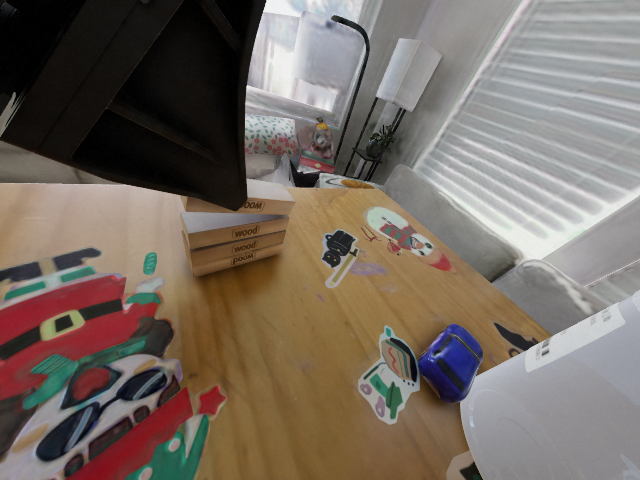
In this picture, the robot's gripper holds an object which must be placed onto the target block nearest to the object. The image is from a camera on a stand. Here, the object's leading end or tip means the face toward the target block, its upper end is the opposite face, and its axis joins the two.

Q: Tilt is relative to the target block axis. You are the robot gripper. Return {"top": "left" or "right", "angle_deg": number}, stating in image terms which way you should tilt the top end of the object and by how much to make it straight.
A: {"top": "left", "angle_deg": 12}
